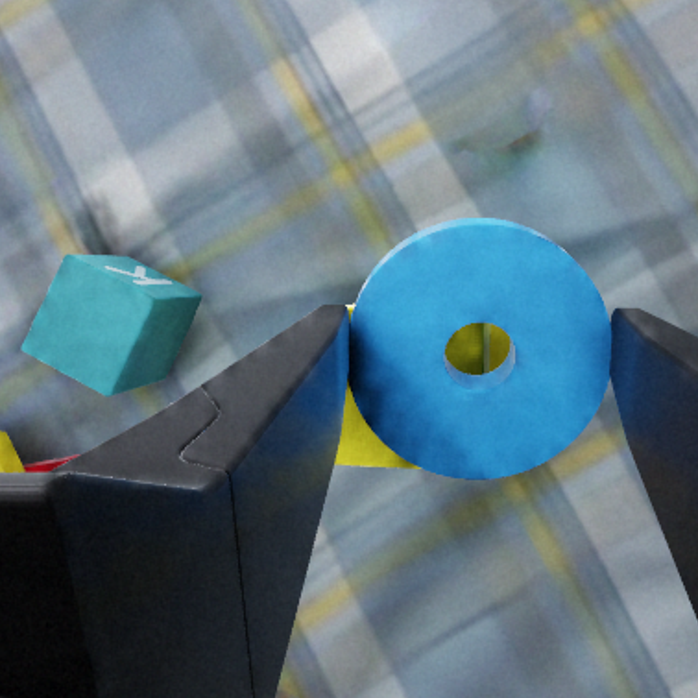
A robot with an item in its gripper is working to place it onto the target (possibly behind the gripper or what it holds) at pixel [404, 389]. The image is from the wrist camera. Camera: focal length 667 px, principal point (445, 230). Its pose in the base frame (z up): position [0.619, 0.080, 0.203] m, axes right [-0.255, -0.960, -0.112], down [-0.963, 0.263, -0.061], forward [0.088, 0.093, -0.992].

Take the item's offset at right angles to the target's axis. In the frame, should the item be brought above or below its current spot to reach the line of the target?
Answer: Below
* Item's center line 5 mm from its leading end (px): (478, 351)
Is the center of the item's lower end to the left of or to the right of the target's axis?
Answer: Right
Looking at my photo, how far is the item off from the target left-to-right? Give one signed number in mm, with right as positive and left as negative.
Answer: +14.3 mm
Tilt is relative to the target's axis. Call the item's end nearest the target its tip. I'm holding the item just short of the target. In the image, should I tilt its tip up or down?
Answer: Down
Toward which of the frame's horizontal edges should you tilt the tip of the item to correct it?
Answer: Toward the bottom edge
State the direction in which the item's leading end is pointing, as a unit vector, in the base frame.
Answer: [0.27, 0.07, -0.96]
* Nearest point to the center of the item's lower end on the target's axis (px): (395, 397)
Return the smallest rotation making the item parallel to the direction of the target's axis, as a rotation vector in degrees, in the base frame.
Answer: [-4, 16, 0]
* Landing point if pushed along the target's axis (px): (479, 336)
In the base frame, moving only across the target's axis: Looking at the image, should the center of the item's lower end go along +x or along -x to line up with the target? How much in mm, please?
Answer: 6.0 mm -x
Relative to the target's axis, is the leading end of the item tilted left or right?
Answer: Left
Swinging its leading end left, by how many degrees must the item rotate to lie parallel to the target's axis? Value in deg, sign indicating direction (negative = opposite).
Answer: -8
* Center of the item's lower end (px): (476, 341)
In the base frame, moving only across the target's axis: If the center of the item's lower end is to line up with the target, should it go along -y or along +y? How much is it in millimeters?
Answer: 16.4 mm +y
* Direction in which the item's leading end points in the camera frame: [-0.03, -0.18, 0.98]
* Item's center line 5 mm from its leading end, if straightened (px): (474, 344)
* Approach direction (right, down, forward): [0.11, 0.06, 0.99]
